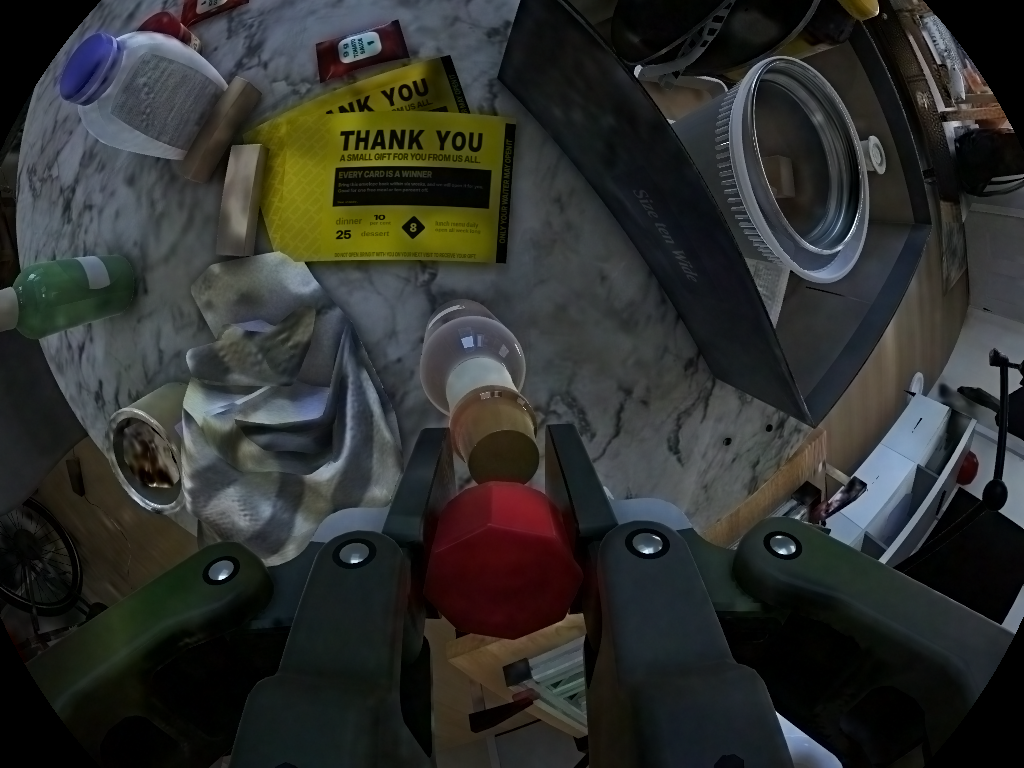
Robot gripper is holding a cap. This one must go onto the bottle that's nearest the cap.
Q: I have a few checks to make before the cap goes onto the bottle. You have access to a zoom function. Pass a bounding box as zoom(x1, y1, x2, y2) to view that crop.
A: zoom(320, 370, 580, 630)
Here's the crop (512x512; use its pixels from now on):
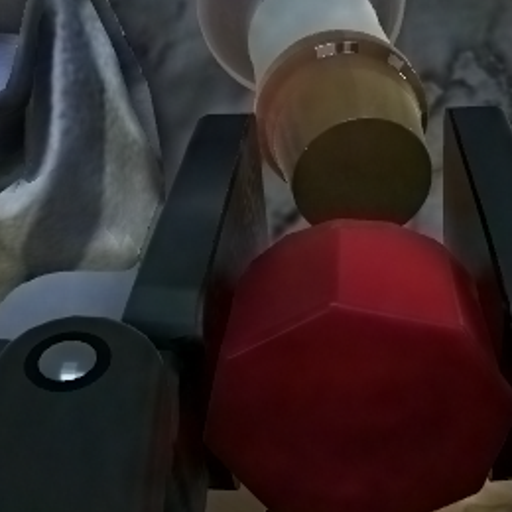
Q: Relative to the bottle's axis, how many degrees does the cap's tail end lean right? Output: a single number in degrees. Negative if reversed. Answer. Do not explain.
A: -7
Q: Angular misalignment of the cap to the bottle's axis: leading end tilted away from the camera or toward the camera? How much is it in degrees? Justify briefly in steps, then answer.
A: Leading end at [357, 331]
10 mm back along its center line: [358, 398]
If it were straight, that would be at [377, 408]
The difference has a component of 12.7 px toward the camera
At about 8.19 px/mm, that's 12.7 / 8.19 = 1.6 mm
Its tail end leans asin(1.6 / 10) = 9° that way, so its leading end points away from the camera
Answer: away, 9°
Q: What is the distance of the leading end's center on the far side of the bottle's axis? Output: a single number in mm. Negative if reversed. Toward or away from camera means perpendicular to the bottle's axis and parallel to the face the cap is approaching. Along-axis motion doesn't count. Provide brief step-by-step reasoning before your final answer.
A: Leading end at [357, 331], bottle at [363, 182]
Gap along the axis ≈ 29.8 mm
Pushed straight on, it lands at [318, 177]
Its miss has a component of 17.2 px toward the camera
Scale that way ≈ 6.84 px/mm
Offset = 17.2 / 6.84 = 2.5 mm
Answer: -2.5
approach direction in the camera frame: [-0.19, -0.30, 0.93]
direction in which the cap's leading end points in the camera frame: [-0.03, -0.19, 0.98]
